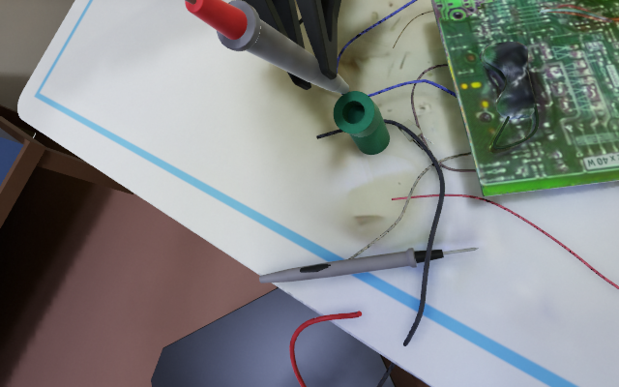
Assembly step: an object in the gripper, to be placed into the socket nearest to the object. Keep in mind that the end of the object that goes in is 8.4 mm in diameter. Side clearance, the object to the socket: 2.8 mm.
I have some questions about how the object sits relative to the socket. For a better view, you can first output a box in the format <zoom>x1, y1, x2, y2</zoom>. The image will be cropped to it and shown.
<zoom>310, 40, 410, 140</zoom>
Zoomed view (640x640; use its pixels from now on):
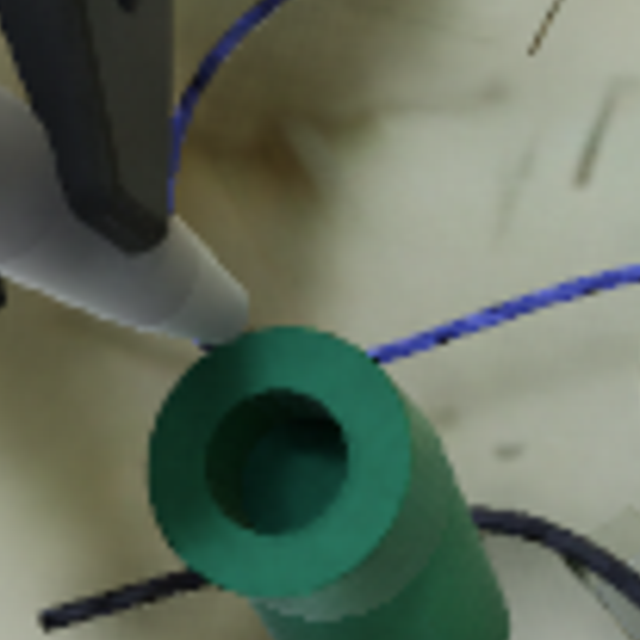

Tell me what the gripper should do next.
Swing the object's back end 3° up in the image, pivoting on its leading end. Shift the object 4.2 mm right and 13.4 mm down in the image. Then push it straight in.
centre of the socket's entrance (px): (275, 462)
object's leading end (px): (219, 312)
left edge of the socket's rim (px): (204, 466)
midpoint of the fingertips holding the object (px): (38, 268)
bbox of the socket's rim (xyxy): [205, 389, 347, 534]
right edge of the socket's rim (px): (348, 458)
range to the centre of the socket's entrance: 22.3 cm
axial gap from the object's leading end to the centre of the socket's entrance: 6.0 mm
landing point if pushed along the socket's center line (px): (234, 326)
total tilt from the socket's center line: 3°
